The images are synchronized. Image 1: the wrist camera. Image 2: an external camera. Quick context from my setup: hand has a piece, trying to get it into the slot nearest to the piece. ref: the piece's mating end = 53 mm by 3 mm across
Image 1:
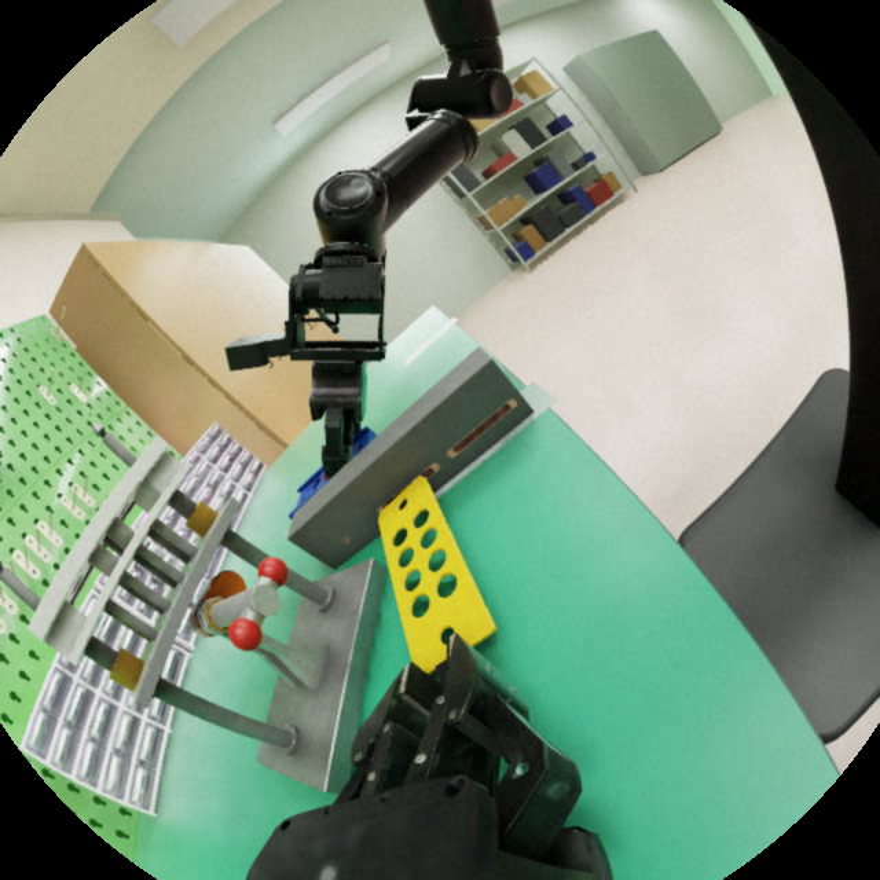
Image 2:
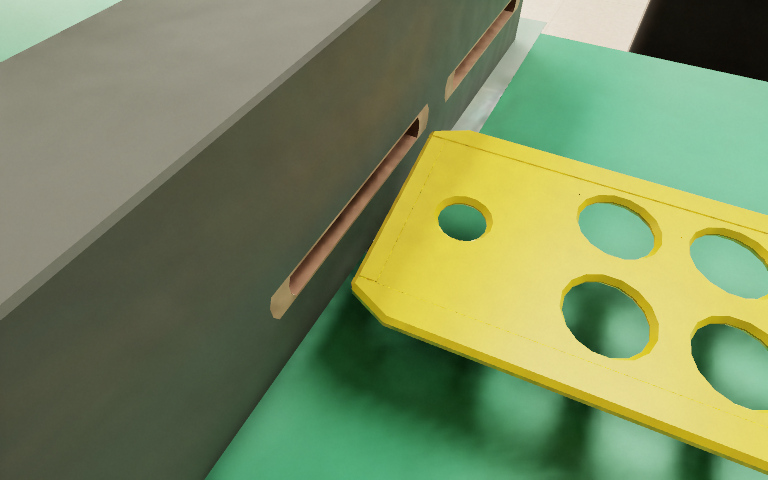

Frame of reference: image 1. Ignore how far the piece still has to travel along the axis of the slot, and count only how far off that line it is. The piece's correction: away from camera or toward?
Away from the camera.
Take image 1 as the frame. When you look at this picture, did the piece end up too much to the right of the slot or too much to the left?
left
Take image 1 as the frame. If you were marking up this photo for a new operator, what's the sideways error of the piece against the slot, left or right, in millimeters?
Left, 6.5 mm
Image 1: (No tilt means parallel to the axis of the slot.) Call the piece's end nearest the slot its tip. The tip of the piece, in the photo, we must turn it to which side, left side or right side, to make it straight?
right
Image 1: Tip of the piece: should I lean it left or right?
Right.
